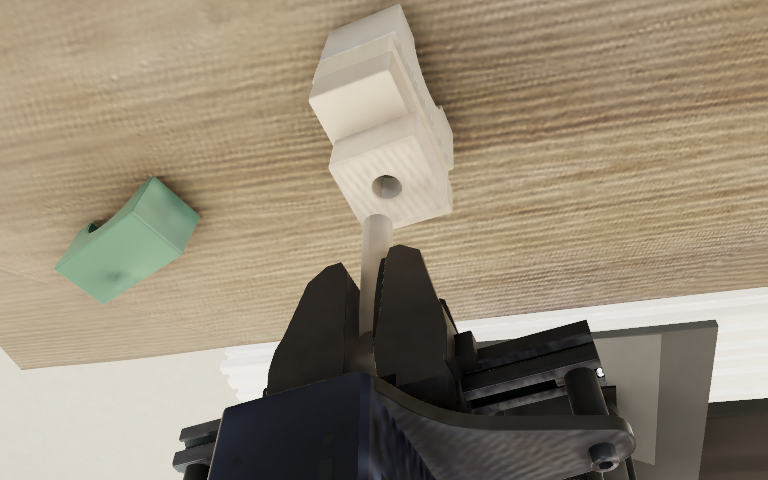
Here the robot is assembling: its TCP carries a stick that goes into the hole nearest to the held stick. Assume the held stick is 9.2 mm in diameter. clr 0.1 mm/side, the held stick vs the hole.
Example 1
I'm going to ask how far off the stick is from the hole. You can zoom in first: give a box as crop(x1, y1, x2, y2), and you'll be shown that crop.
crop(310, 140, 450, 280)
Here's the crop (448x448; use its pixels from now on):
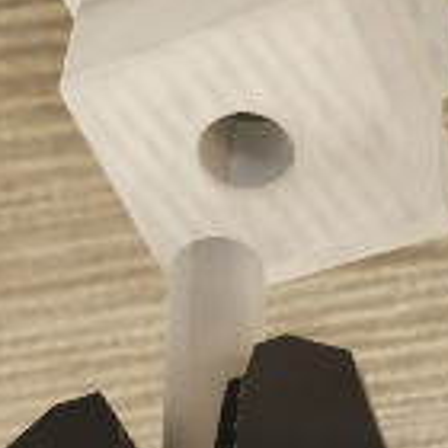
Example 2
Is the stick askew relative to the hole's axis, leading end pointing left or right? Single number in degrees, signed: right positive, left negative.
-4
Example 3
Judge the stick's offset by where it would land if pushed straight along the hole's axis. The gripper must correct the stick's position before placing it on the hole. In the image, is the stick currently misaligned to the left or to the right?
To the left
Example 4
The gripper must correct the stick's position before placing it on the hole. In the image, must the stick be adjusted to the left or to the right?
To the right
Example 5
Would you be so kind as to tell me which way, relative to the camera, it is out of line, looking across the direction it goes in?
Away from the camera
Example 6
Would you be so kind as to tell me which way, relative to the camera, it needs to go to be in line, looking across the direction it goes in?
Toward the camera
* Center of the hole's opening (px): x=245, y=154
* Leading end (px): x=216, y=272
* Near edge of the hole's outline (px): x=250, y=115
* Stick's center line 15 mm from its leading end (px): x=215, y=374
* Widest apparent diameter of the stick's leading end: 95 px
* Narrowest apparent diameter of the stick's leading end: 75 px
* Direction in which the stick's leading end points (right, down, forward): [0.00, -0.64, 0.77]
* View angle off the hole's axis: 35 degrees
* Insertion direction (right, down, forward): [0.07, -0.64, 0.77]
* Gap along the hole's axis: 15 mm
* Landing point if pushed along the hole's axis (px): x=227, y=178
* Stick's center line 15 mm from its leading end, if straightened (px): x=204, y=375
